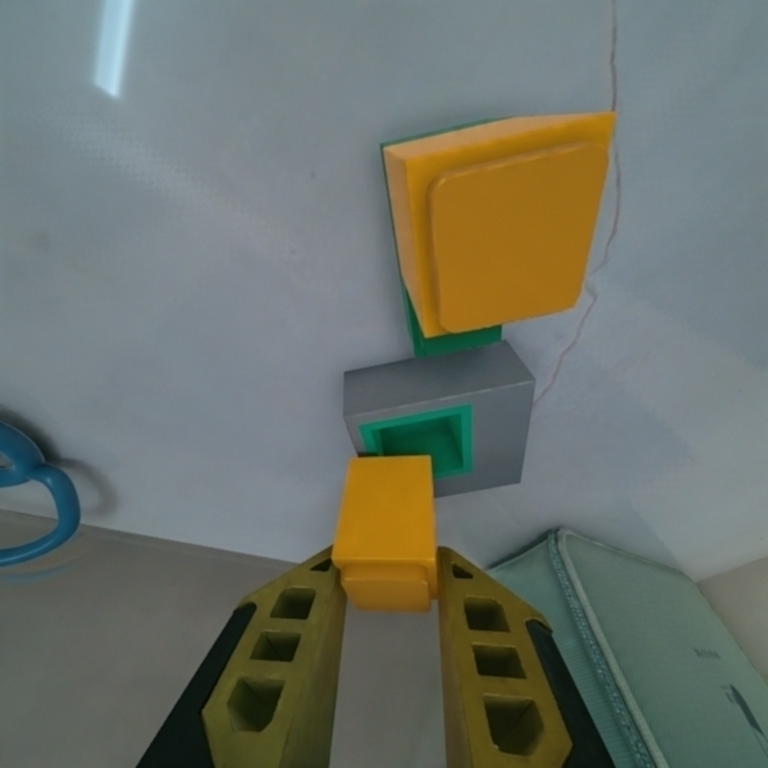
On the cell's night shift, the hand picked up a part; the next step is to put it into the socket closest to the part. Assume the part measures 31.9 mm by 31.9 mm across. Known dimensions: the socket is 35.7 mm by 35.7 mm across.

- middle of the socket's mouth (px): (420, 450)
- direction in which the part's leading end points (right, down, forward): [0.07, -0.62, 0.78]
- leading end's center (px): (394, 480)
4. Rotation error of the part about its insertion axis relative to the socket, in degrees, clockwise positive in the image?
+2
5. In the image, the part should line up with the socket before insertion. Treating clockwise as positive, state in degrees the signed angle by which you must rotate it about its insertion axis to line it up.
-2°
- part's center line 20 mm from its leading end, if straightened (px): (400, 526)
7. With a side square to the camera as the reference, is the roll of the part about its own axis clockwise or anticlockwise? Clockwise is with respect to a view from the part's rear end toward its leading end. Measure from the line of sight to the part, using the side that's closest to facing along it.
anticlockwise
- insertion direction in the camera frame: [-0.09, -0.62, 0.78]
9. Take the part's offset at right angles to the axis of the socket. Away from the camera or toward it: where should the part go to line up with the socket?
Toward it
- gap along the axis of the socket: 7 mm
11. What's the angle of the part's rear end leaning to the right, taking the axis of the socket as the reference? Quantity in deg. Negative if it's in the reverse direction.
-9
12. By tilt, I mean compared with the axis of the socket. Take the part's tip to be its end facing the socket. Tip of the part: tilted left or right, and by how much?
Right by 9°
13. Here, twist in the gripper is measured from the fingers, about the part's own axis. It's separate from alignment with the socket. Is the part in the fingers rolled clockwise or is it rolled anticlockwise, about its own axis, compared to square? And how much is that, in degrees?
5° anticlockwise
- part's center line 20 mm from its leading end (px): (391, 526)
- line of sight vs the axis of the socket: 51°
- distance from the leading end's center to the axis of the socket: 15 mm
